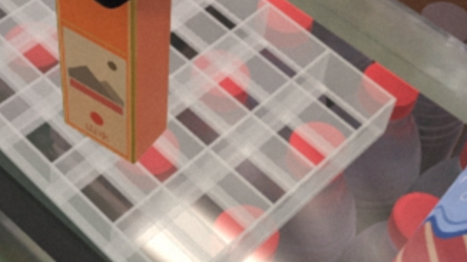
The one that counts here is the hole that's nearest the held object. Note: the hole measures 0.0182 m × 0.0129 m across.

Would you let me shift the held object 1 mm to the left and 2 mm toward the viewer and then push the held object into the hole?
Not yet. That move goes the wrong way. Swing the held object's top 2° to the right and 3° toward the viewer, pivoting on its bottom. Twist it 9° clockwise, as seen from its top. Move the held object 1 mm to the left and 2 mm away from the viewer. Then guide it straight in.
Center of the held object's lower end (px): [115, 126]
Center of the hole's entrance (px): [106, 174]
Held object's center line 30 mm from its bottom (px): [113, 20]
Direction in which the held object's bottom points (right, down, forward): [-0.03, 0.72, 0.70]
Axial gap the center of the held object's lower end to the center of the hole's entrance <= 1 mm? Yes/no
No
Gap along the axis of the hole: 20 mm
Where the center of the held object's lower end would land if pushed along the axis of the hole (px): [113, 181]
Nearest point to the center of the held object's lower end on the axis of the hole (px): [109, 119]
